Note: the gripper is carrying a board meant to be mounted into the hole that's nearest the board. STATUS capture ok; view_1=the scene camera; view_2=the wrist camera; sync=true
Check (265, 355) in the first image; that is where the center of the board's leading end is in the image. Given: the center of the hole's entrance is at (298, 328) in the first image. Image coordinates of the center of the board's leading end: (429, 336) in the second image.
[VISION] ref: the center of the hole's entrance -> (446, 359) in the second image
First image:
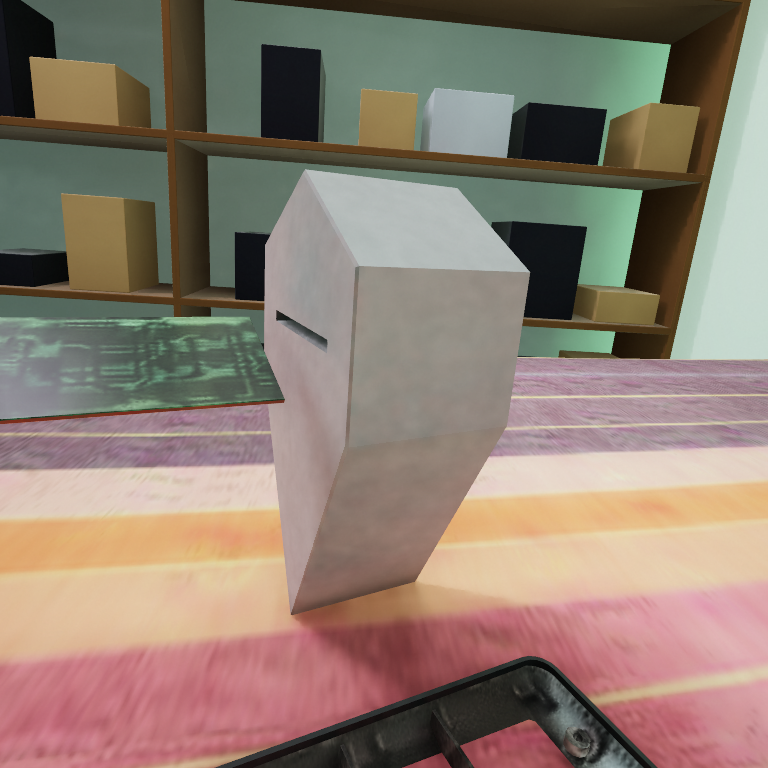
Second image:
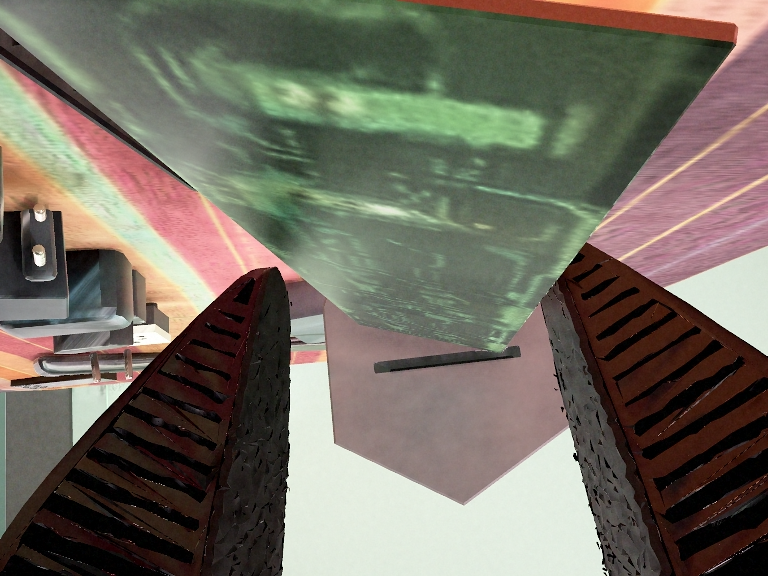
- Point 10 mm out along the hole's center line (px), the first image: (262, 329)
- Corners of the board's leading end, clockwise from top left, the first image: (249, 316), (285, 399), (285, 403), (249, 320)
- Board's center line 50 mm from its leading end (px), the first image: (39, 363)
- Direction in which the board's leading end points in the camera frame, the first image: [0.90, -0.06, 0.44]
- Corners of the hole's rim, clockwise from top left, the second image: (373, 362), (519, 345), (521, 356), (374, 373)
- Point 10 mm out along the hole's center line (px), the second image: (444, 357)
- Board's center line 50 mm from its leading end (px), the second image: (417, 309)
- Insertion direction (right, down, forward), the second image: [0.14, 0.18, 0.97]
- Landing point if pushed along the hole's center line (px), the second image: (431, 340)
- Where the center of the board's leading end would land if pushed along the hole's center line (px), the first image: (302, 353)
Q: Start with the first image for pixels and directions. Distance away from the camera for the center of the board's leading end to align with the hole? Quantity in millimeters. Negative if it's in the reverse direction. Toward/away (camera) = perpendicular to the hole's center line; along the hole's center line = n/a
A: 2.0
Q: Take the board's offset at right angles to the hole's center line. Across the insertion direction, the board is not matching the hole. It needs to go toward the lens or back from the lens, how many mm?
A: Back from the lens, 2.0 mm.
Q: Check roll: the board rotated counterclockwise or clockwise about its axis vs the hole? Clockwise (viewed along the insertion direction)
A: Clockwise
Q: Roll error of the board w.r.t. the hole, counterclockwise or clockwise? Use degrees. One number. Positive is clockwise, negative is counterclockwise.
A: 18.1
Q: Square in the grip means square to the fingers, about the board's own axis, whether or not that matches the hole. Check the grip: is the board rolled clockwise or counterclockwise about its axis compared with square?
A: Clockwise
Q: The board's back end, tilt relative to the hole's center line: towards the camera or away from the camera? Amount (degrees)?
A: Away, 1.5 degrees
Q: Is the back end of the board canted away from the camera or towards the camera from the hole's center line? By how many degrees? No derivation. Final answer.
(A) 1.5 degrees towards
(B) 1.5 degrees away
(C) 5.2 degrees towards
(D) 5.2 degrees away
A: B
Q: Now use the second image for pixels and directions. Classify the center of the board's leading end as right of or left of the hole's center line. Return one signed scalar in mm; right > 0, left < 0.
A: -4.1
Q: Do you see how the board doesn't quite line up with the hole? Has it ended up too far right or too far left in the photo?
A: It's ended up too far left.
